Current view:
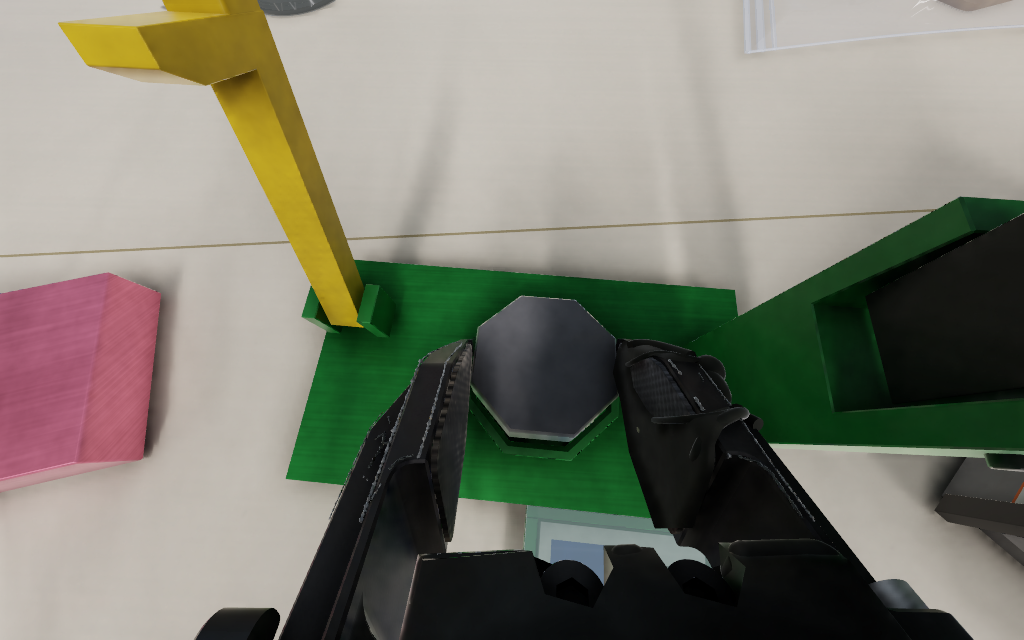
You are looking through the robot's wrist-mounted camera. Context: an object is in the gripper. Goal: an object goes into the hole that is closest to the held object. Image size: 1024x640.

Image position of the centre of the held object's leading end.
x=542, y=370
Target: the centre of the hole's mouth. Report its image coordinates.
x=542, y=376
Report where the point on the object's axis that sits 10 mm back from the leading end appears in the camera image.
x=544, y=361
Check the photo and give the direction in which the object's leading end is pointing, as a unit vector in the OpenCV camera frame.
[-0.01, 0.43, 0.90]
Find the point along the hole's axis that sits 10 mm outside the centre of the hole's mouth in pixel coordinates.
x=544, y=371
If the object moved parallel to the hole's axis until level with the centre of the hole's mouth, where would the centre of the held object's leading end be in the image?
x=540, y=374
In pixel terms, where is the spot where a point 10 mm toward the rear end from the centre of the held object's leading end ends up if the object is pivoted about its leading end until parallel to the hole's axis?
x=544, y=365
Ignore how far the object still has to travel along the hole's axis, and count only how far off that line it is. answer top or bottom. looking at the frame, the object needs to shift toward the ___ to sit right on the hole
bottom
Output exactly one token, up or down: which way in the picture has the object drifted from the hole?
up
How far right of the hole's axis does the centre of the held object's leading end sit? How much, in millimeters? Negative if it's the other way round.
-1
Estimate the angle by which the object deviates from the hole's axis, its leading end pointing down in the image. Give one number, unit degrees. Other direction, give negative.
+7
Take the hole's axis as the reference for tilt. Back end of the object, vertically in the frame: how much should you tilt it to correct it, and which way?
7°, down
